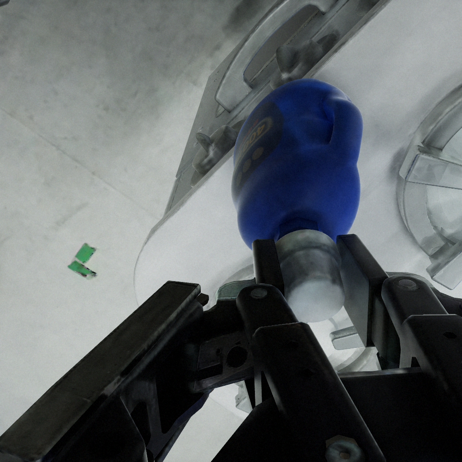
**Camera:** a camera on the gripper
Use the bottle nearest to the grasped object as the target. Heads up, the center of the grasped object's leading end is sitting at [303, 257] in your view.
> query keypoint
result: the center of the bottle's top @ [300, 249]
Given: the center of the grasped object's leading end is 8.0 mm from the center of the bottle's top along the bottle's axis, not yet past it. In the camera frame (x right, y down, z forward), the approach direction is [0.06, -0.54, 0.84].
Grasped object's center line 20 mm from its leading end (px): [313, 294]
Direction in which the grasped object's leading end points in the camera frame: [-0.05, -0.53, 0.85]
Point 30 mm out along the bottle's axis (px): [306, 303]
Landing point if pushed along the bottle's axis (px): [301, 245]
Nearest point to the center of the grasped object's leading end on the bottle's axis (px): [301, 261]

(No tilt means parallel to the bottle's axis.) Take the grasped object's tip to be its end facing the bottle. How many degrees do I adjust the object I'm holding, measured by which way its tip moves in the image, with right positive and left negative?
6°

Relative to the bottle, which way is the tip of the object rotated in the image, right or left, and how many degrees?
Left, 6 degrees

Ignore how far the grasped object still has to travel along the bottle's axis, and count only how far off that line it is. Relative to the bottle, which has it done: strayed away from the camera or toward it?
toward

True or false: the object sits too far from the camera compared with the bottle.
False
